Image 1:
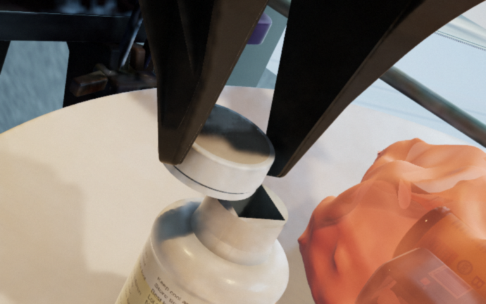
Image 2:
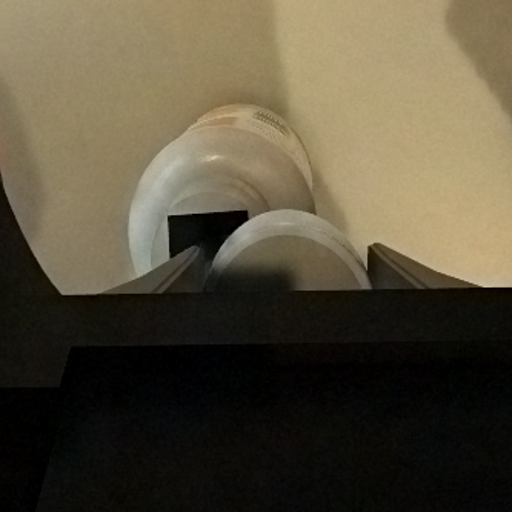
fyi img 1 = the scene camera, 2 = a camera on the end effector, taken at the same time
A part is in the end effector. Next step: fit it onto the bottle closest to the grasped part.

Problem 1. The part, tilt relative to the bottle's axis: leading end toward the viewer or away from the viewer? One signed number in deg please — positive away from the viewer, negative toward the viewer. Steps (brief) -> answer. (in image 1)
Leading end at x=208, y=164
10 mm back along its center line: x=219, y=142
If it were straight, that would be at x=219, y=142
The difference has a component of 0.3 px toward the viewer
At about 1.3 px/mm, that's 0.3 / 1.3 = 0.2 mm
Its rear end leans asin(0.2 / 10) = 1° that way, so its leading end points away from the viewer
Answer: 1
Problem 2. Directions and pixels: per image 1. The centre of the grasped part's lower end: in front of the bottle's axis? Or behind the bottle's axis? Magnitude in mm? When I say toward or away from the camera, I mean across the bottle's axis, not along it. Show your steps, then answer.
Image 1: leading end at x=208, y=164, bottle at x=250, y=199
Image 2: leading end at x=288, y=296, bottle at x=210, y=257
Let g be the gap along the axis, d the offset away from image 1's camera, and s the offset to the right in image 1
s ≈ -19.4 mm
In image 1 it looks 3.4 mm out along the axis: 0.87 g + 0.49 d + 0.02 s = 3.4
In image 2 it looks 0.3 mm out along the axis: 0.33 g + 0.92 d - 0.21 s = 0.3
Solving: g = 8.4 mm, d = -7.1 mm
Answer: 7.1 mm in front
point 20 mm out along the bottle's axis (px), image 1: x=274, y=157
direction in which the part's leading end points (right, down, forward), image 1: [-0.41, 0.78, 0.47]
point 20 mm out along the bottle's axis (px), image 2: x=197, y=288
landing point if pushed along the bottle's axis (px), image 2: x=288, y=282
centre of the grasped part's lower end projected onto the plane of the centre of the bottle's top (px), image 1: x=198, y=183
